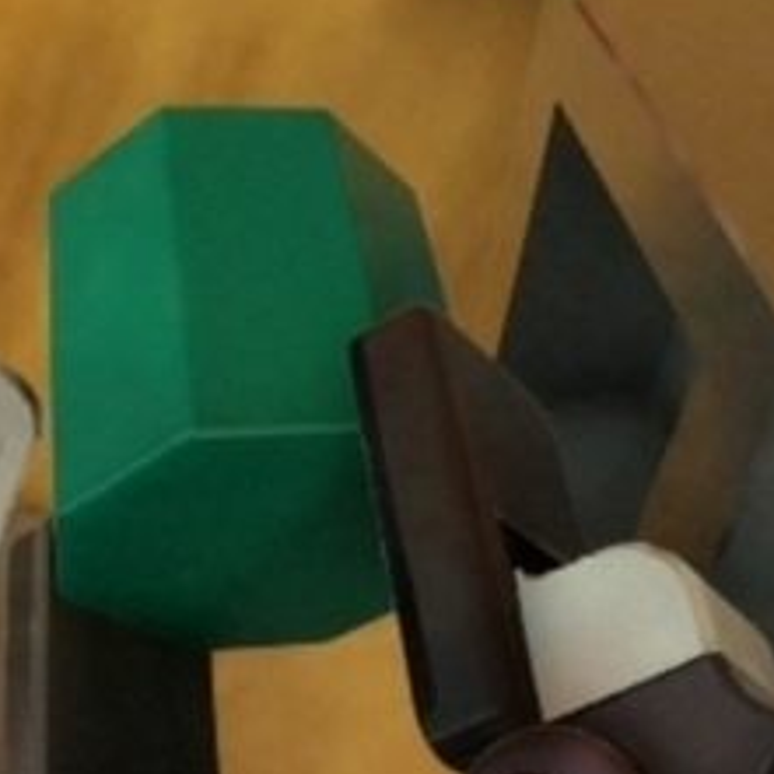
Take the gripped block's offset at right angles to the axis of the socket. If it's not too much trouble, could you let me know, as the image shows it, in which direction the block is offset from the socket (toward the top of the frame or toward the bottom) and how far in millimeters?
Toward the top of the frame, 0.6 mm
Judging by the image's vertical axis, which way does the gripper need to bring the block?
Down
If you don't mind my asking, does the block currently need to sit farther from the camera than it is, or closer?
closer
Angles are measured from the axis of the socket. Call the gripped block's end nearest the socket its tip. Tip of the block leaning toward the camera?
No
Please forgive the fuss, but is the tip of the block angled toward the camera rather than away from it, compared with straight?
No
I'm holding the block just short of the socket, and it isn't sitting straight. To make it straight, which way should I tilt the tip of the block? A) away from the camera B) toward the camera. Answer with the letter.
B
